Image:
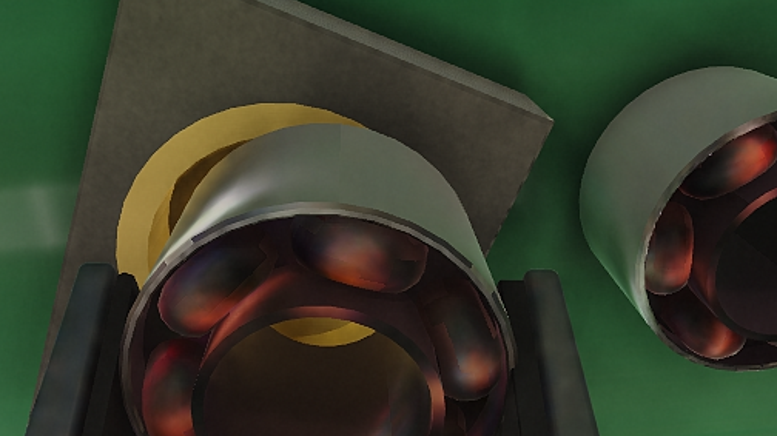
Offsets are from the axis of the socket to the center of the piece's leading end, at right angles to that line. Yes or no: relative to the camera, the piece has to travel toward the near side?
No
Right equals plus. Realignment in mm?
-6.8 mm
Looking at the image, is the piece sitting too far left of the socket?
No
